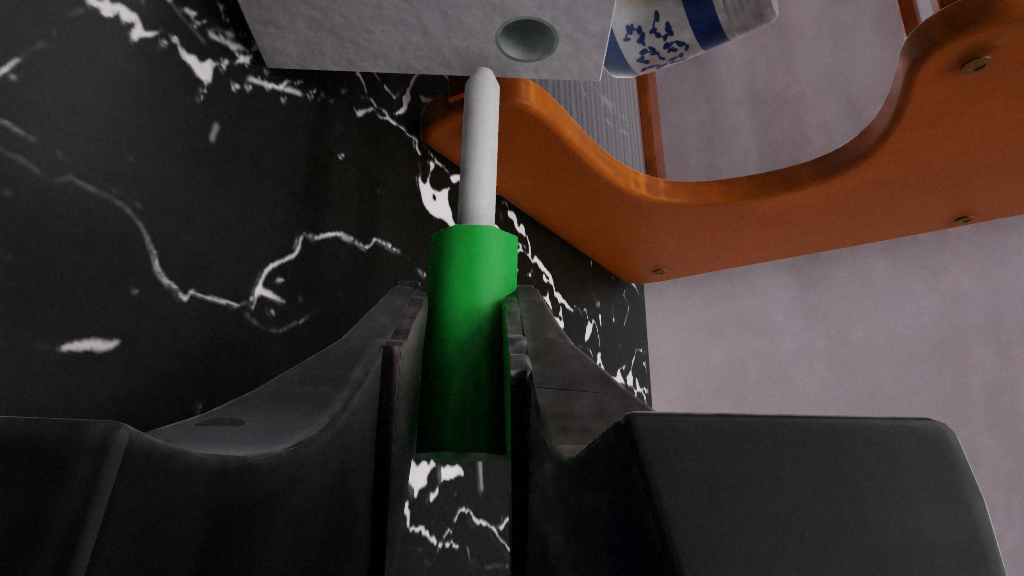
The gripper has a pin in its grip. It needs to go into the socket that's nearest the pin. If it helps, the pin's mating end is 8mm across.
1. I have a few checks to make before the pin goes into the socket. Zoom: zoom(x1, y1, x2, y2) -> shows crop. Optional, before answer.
zoom(370, 0, 590, 220)
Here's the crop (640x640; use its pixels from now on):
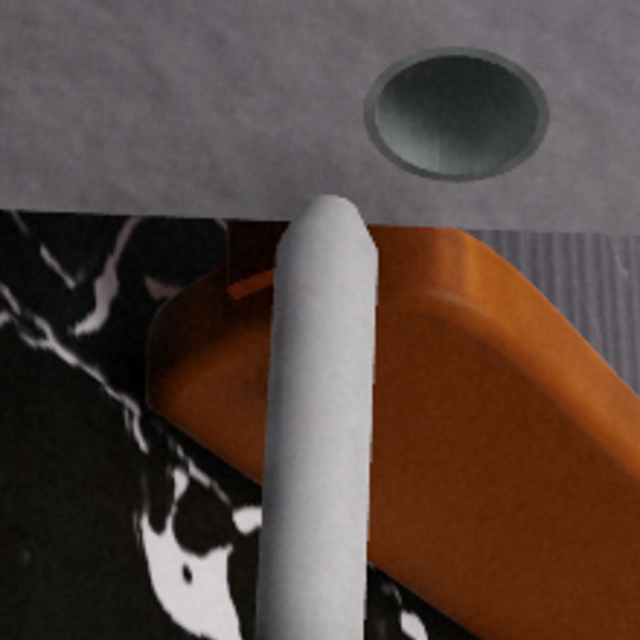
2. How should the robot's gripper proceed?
Swing the pin's tail end 4.6 deg towards the camera, pivoting on its leading end. Move the pin 10 mm right and 4 mm towards the camera. Then guide it straight in.
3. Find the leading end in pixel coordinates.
[328, 210]
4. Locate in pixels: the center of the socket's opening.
[456, 117]
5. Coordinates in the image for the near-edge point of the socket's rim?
[461, 55]
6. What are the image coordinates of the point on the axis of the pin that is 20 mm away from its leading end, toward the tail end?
[318, 431]
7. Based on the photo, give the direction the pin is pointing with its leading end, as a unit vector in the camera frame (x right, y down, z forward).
[0.03, -0.95, 0.33]
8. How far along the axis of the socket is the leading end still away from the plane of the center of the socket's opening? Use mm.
6 mm
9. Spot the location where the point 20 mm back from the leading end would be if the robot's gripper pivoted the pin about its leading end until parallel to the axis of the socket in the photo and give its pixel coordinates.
[315, 419]
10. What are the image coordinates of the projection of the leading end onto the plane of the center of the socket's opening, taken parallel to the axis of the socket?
[333, 147]
